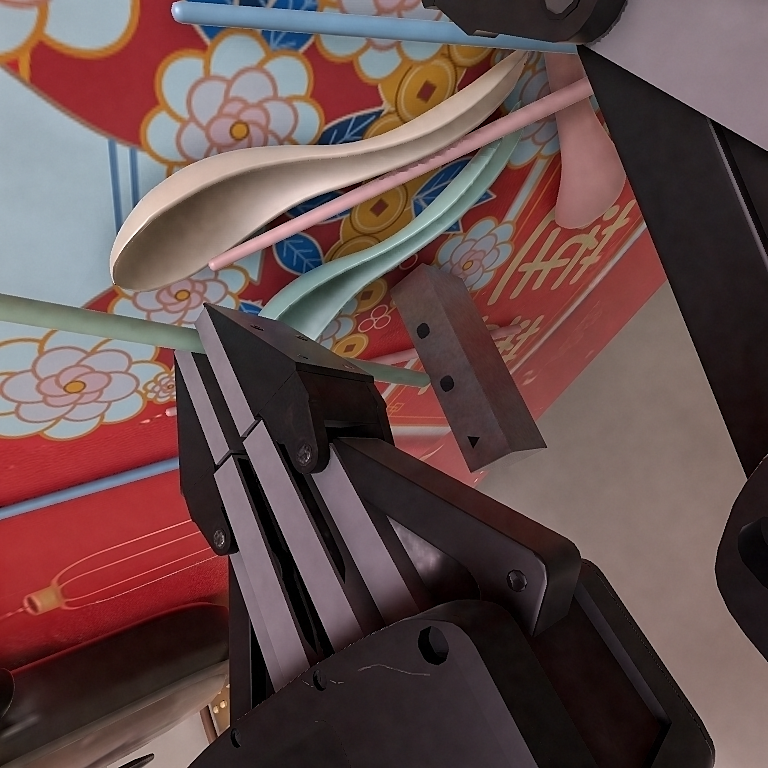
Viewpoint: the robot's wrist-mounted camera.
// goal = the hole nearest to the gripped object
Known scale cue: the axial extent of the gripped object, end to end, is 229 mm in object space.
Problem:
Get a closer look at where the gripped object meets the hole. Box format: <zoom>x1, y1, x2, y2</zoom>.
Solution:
<zoom>360, 310, 460, 410</zoom>
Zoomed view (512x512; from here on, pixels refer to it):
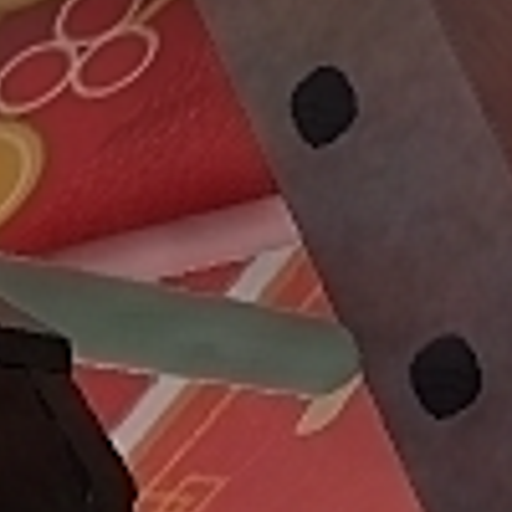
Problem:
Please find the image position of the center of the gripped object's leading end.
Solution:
(337, 360)
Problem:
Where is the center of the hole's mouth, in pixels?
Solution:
(446, 376)
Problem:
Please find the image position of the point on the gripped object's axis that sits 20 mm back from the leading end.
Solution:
(193, 336)
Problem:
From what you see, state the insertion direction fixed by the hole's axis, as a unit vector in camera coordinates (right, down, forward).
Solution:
[0.63, 0.04, 0.78]
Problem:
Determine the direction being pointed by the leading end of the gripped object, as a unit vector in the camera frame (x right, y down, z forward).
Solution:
[0.61, 0.09, 0.79]
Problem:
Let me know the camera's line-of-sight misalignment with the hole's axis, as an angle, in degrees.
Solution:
32
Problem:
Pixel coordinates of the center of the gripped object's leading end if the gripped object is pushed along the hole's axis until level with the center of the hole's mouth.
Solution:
(419, 367)
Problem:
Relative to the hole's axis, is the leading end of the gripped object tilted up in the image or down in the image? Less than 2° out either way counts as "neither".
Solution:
Down
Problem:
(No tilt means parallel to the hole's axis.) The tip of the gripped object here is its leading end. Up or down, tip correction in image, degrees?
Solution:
Up 3°
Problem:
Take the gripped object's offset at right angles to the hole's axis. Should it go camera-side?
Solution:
Yes.
